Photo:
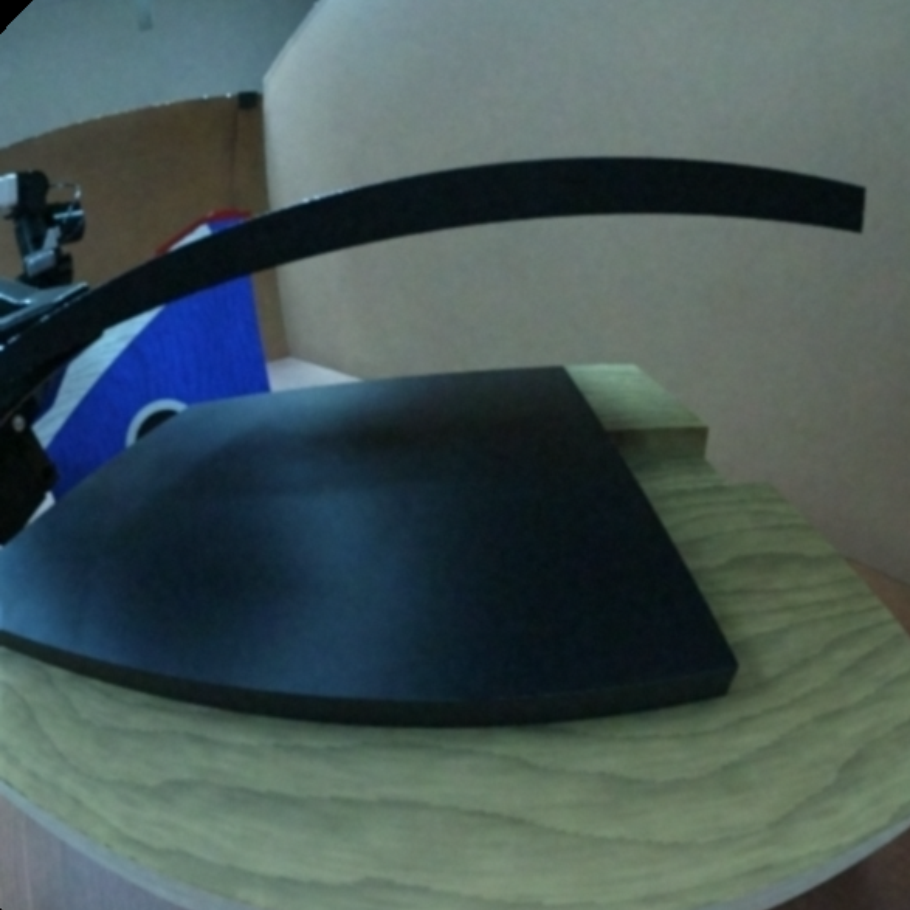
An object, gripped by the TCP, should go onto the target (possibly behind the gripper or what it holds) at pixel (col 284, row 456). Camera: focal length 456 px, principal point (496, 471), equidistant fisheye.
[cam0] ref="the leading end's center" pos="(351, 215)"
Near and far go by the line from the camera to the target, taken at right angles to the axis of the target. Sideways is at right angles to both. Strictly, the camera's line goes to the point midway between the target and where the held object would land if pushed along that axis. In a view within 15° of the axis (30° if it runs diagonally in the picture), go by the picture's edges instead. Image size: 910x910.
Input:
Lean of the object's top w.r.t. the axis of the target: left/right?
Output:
left
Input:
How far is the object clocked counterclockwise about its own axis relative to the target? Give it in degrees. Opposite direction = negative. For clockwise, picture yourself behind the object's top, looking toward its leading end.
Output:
-1
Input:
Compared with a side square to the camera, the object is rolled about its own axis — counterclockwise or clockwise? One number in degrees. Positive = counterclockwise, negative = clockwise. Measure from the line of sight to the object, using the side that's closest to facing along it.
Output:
-17
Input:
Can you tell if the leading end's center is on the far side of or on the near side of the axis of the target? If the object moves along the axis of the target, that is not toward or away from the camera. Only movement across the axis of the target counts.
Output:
far side
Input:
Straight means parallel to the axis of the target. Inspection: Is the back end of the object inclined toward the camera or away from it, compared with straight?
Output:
The back end is inclined 9° toward the camera.
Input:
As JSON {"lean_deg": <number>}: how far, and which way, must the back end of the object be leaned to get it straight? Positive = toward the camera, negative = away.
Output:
{"lean_deg": -9}
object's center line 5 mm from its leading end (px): (346, 193)
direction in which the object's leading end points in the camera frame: [0.12, 0.78, 0.61]
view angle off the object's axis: 87°
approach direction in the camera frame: [0.06, 0.89, 0.45]
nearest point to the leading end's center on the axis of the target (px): (242, 230)
